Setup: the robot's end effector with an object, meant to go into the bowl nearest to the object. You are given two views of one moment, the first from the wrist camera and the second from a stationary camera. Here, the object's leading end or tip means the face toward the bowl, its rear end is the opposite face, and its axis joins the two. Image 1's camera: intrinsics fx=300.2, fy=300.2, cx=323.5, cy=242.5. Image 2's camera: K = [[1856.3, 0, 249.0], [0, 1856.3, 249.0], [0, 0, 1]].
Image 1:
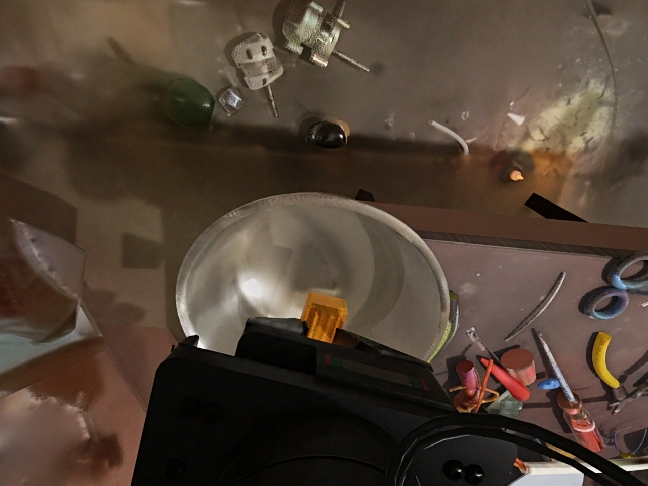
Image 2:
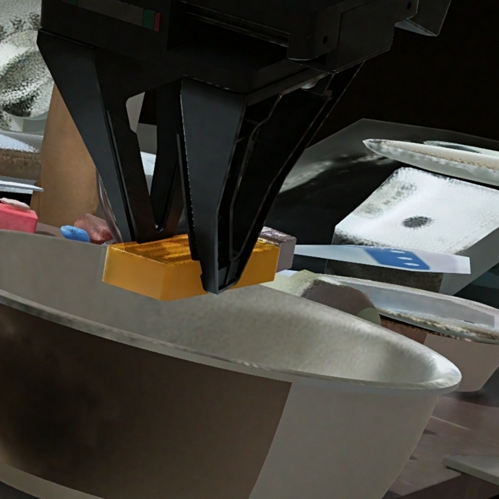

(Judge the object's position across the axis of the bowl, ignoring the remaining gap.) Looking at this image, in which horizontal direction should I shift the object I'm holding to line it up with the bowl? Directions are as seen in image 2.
To the left.
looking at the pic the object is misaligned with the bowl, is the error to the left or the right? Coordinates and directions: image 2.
to the right
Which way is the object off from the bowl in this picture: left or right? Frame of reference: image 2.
right
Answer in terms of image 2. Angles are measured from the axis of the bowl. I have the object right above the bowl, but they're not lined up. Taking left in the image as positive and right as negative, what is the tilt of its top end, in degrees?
4°
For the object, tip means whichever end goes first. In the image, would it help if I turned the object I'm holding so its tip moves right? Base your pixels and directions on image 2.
No
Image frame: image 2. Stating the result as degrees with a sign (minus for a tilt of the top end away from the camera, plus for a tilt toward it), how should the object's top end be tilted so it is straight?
-5°
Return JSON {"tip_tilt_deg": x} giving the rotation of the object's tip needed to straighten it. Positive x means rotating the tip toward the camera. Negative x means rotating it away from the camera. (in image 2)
{"tip_tilt_deg": 5}
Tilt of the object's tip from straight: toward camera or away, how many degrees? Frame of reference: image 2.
Away, 5°
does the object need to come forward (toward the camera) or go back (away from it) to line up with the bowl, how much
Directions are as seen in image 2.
forward, 15.4 mm
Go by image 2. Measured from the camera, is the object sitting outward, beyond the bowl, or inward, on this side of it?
Outward
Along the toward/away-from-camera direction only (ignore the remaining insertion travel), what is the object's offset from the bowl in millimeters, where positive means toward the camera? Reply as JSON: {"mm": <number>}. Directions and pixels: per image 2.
{"mm": -15.4}
